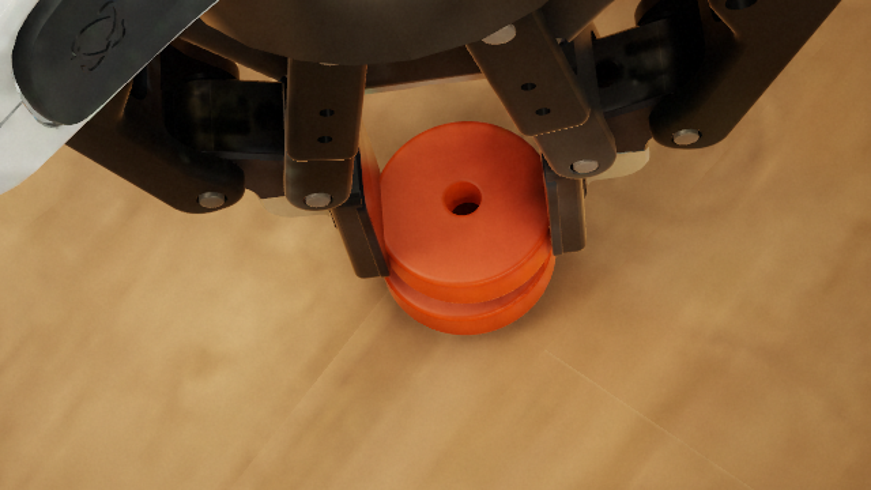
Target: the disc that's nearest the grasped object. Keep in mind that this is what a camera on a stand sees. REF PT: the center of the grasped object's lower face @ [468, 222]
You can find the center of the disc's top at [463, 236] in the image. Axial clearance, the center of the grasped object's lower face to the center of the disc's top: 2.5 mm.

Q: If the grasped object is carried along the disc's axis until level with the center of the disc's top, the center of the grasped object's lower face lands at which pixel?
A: [469, 227]
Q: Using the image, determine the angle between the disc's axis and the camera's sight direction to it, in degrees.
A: 23.3°
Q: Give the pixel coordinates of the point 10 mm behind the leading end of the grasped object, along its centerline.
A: [463, 201]
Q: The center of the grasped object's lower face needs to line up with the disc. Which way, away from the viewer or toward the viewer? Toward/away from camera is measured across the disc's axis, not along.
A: toward
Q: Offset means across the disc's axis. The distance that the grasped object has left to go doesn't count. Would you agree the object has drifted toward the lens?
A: No
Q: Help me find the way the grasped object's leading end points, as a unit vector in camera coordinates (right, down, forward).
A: [0.11, 0.40, 0.91]
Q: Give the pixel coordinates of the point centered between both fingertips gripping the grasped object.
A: [467, 220]
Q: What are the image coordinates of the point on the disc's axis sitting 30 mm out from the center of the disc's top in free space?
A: [446, 175]
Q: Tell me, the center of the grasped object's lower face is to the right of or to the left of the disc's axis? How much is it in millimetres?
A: right, 2 mm
